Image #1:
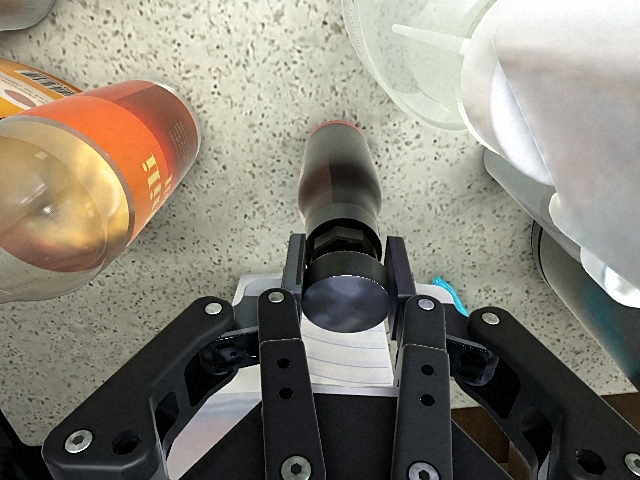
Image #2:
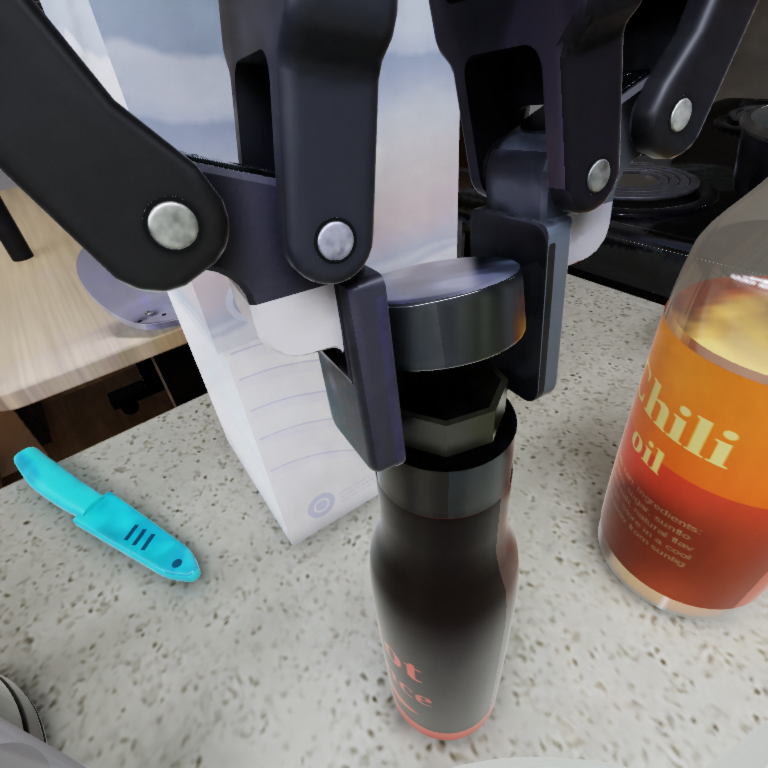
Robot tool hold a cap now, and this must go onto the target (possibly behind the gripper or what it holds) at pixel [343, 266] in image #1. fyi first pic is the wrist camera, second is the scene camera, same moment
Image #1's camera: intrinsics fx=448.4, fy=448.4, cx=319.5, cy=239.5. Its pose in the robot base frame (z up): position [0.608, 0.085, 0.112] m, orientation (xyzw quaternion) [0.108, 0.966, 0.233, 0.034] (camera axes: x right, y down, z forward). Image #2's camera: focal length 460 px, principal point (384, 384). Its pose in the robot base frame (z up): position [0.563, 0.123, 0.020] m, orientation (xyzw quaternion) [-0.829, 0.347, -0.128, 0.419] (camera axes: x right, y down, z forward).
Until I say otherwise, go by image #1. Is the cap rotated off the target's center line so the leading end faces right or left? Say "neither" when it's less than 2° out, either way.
Right
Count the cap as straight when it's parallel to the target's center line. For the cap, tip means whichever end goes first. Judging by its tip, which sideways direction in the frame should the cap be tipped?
Left
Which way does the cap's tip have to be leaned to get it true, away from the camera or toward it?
Away
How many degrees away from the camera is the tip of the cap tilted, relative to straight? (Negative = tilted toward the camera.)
-15°
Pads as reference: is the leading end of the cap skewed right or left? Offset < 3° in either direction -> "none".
none
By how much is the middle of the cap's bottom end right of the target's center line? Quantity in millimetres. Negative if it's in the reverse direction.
0.5
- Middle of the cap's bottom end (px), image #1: (345, 280)
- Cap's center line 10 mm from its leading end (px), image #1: (345, 301)
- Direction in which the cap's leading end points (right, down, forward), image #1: [0.04, -0.67, 0.74]
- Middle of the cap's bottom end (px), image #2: (440, 338)
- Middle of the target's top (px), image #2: (442, 381)
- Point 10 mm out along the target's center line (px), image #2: (442, 342)
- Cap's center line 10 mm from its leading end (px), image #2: (433, 289)
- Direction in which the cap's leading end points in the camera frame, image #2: [0.18, 0.90, 0.40]
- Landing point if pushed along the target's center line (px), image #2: (440, 382)
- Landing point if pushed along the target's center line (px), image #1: (344, 266)
